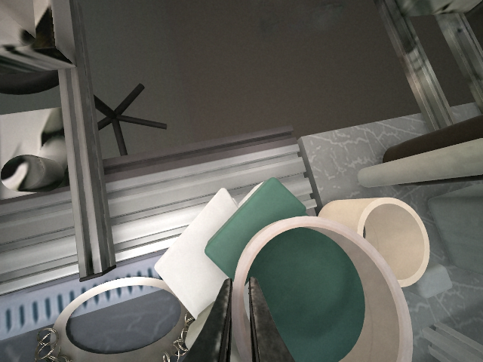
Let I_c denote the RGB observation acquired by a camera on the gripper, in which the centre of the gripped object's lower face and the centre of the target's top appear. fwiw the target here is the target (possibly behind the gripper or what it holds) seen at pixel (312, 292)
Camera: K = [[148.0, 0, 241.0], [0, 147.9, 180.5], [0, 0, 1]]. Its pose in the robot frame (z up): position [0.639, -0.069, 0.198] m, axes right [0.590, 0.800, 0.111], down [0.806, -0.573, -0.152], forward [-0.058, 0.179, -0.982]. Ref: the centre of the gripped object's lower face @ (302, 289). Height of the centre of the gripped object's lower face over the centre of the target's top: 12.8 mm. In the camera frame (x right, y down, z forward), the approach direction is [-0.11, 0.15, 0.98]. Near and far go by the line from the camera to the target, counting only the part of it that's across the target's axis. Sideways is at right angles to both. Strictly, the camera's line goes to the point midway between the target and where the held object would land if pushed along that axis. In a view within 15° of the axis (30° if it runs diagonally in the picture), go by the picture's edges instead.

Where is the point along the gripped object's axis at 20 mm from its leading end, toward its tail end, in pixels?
(317, 304)
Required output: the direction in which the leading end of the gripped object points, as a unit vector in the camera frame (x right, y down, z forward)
[0.01, 0.30, 0.95]
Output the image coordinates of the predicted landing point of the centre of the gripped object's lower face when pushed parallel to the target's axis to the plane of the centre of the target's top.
(293, 279)
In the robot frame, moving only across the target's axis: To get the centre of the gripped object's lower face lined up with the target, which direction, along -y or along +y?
+y
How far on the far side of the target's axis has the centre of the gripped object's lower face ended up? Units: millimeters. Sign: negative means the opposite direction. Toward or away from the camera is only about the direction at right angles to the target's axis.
-17
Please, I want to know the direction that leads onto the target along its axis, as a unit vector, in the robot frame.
[0.00, 0.00, -1.00]
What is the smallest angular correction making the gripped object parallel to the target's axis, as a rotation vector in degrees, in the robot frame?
[0, 11, 0]
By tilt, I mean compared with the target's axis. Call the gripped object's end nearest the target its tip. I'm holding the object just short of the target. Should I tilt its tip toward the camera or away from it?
Toward the camera.
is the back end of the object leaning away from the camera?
no
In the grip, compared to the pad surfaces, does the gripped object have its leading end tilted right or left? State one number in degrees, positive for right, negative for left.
0
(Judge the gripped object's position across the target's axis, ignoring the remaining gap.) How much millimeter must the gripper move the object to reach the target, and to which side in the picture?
4 mm to the right
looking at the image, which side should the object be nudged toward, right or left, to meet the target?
right
